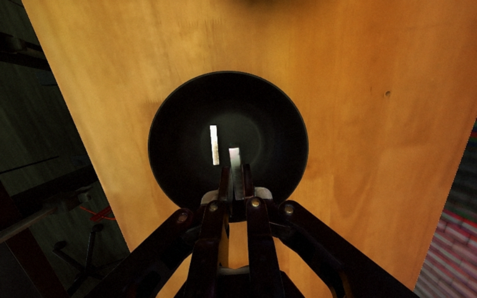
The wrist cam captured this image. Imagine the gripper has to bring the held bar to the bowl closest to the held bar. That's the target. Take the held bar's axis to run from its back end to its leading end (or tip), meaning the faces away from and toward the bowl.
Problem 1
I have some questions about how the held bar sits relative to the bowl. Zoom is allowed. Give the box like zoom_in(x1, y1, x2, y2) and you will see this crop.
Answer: zoom_in(60, 0, 330, 270)
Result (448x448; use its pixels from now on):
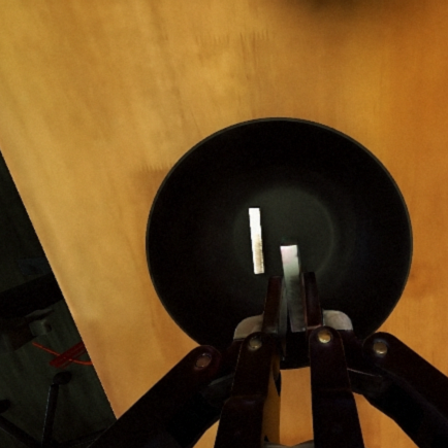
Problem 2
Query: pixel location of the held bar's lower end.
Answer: [294, 280]
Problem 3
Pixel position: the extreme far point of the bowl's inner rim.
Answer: [289, 368]
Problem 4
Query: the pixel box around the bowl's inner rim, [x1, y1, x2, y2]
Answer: [148, 120, 409, 367]
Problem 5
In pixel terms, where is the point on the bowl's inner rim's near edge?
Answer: [275, 119]
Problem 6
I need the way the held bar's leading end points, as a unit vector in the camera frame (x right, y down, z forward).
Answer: [0.00, -0.38, 0.93]
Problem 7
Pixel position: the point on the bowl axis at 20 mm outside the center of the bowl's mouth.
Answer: [283, 275]
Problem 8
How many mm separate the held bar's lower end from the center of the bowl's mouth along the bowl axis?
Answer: 12 mm
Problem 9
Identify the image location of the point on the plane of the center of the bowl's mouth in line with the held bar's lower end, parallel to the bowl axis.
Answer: [294, 272]
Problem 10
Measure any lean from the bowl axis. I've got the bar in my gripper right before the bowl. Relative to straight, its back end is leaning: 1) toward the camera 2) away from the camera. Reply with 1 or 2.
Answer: 2
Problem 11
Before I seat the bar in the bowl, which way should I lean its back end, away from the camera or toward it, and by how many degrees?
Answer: Toward the camera, by 6 degrees.
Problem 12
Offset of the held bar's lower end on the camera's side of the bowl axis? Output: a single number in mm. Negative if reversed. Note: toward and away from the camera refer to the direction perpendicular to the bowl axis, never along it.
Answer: -7
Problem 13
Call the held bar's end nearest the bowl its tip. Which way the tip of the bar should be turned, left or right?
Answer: It should be turned to the left.
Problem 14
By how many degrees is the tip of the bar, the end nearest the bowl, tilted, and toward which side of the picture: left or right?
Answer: 3° to the right
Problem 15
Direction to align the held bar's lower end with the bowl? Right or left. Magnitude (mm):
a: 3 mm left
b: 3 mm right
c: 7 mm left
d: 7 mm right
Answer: c
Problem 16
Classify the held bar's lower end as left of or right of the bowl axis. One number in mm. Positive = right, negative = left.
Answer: 7
